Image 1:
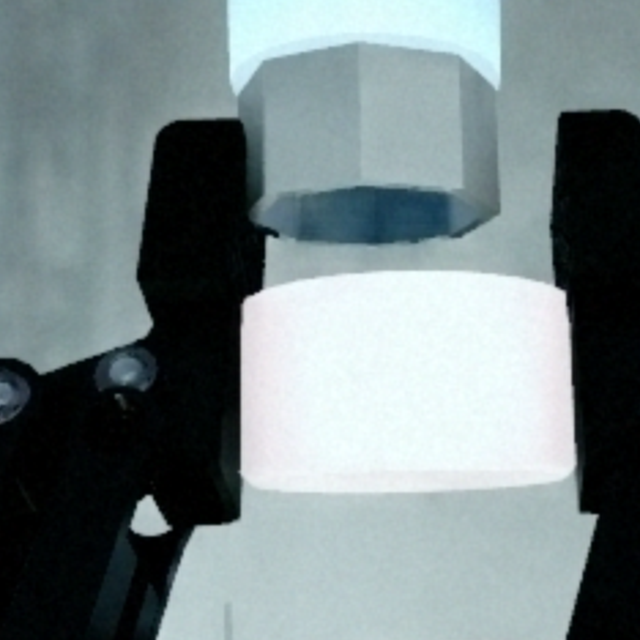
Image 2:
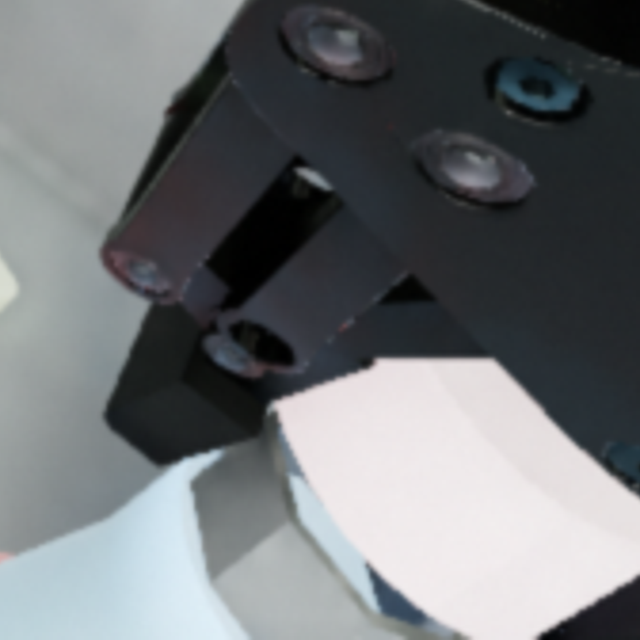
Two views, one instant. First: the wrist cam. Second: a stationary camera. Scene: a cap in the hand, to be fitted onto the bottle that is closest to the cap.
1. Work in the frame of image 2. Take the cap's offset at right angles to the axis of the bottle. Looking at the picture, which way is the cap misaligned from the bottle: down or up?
Up
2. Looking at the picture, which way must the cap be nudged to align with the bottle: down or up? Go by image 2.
Down
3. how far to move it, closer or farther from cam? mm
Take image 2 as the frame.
farther, 3.3 mm
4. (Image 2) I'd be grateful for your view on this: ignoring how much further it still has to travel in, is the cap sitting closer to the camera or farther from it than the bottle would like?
closer
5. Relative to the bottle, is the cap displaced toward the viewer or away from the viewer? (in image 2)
Toward the viewer
